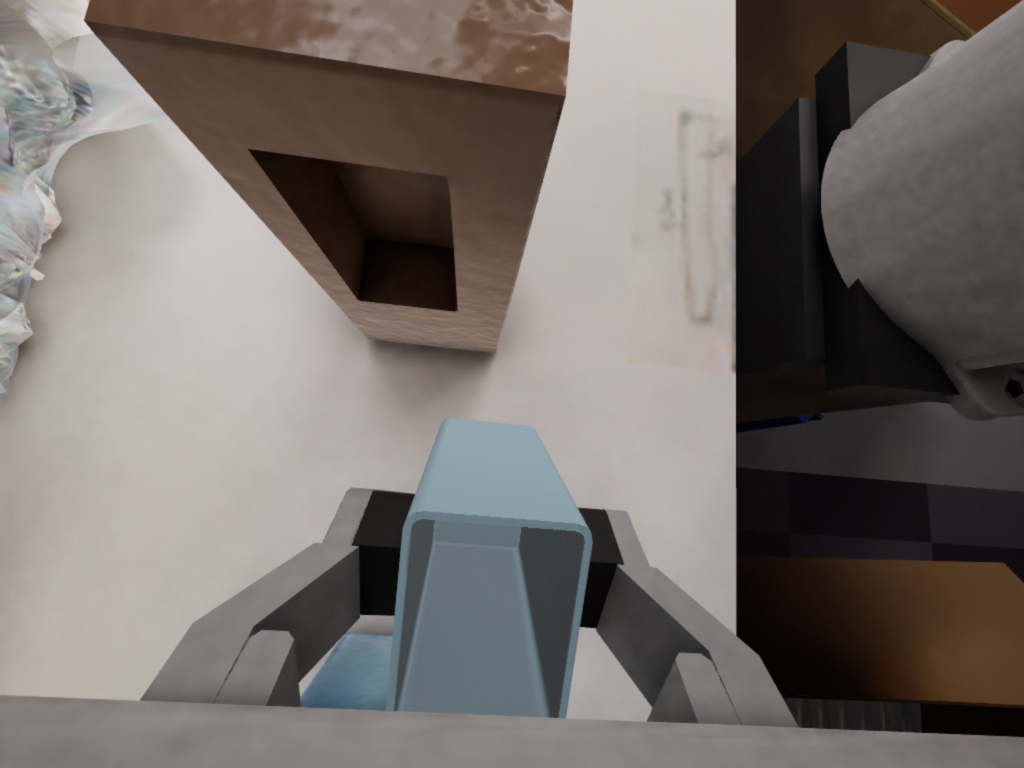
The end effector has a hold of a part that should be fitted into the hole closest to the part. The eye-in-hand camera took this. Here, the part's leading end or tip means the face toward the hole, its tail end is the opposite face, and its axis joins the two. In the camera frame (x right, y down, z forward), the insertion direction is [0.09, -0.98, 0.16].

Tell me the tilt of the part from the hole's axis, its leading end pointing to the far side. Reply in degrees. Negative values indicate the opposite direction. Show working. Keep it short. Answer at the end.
If it were straight, the part would be seen about 90° from end-on
It's seen about 107° from end-on
Its tail end leans 107 - 90 = 17° to the far side, so its leading end points to the near side
So: -17

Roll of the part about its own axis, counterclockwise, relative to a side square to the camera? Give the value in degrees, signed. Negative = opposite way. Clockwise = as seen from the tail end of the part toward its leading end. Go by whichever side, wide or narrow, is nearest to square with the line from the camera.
-4

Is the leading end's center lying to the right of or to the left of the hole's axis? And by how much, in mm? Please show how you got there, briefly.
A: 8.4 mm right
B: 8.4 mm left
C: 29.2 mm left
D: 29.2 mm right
Leading end at [494, 453], hole at [389, 258]
Gap along the axis ≈ 42.9 mm
Pushed straight in, it lands at [510, 279]
Its miss has a component of 122.8 px right
Scale that way ≈ 4.2 px/mm
Offset = 122.8 / 4.2 = 29.2 mm
So: D

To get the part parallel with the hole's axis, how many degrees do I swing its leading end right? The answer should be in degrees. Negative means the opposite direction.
1

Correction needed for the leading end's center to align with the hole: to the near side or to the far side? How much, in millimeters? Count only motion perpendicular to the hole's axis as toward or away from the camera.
Near side, 1.1 mm

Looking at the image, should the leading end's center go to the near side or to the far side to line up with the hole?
Near side

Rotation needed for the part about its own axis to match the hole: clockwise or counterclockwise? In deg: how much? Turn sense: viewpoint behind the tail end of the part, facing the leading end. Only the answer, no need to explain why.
Counterclockwise, 1 degree
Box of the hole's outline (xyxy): [247, 148, 458, 312]
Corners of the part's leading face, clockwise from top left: [442, 416], [536, 425], [592, 524], [407, 509]
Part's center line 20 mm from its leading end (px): [484, 534]
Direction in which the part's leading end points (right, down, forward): [0.12, -0.98, -0.13]
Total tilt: 17 degrees
